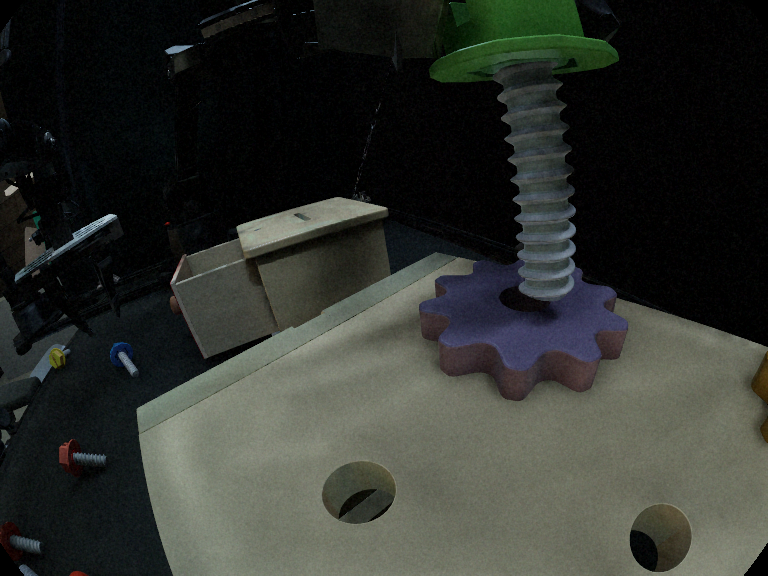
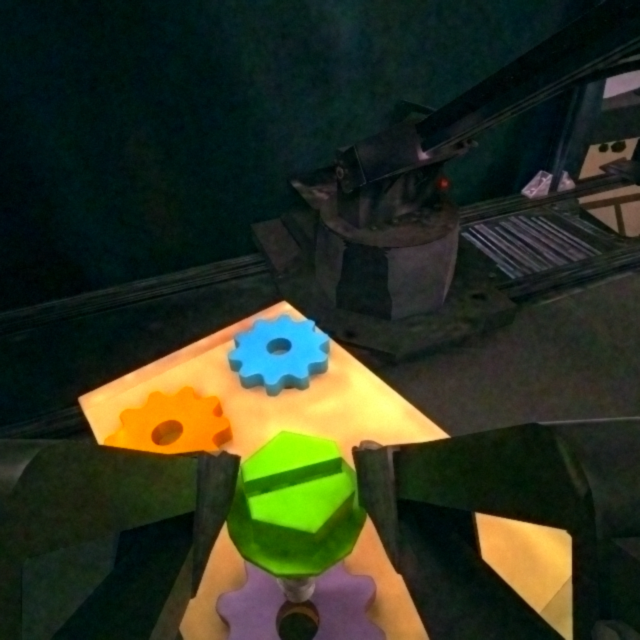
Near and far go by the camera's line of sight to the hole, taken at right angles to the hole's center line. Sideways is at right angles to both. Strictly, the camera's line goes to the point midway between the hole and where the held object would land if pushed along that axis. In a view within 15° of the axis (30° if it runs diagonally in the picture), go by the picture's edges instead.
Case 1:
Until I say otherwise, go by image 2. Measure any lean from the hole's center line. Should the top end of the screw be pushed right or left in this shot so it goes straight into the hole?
Left.
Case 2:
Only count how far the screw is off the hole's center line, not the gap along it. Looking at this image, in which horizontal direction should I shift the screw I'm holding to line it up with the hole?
To the left.
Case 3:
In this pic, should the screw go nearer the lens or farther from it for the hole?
Nearer
